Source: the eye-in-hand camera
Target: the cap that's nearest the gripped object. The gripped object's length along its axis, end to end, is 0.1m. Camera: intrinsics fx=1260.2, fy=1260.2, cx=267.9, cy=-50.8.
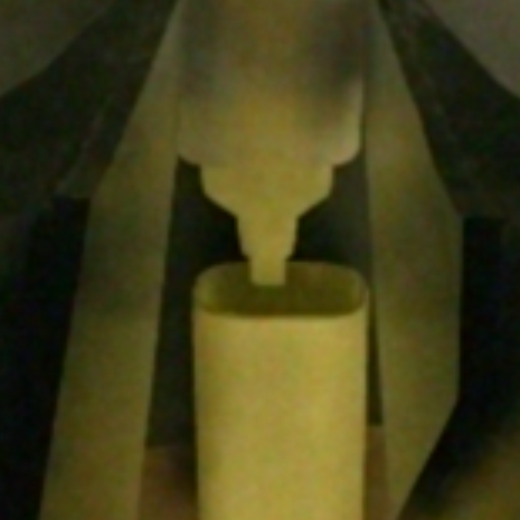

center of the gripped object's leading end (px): [267, 281]
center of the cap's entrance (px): [280, 289]
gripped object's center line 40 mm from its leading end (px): [266, 16]
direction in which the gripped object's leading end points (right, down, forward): [0.00, 0.92, 0.40]
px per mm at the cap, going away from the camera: 3.7
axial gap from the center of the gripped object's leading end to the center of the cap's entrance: 2.2 mm
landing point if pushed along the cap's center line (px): [267, 295]
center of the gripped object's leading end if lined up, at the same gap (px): [280, 274]
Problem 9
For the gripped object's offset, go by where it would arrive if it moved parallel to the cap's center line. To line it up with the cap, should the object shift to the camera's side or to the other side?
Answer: the other side
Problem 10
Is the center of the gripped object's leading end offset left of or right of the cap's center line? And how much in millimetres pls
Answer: left, 1.7 mm
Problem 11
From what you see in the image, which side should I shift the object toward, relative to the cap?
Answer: The right
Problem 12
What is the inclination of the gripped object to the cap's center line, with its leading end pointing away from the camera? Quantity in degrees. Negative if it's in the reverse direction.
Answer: +9
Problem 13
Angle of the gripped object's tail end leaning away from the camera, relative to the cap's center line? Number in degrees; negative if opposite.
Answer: -9
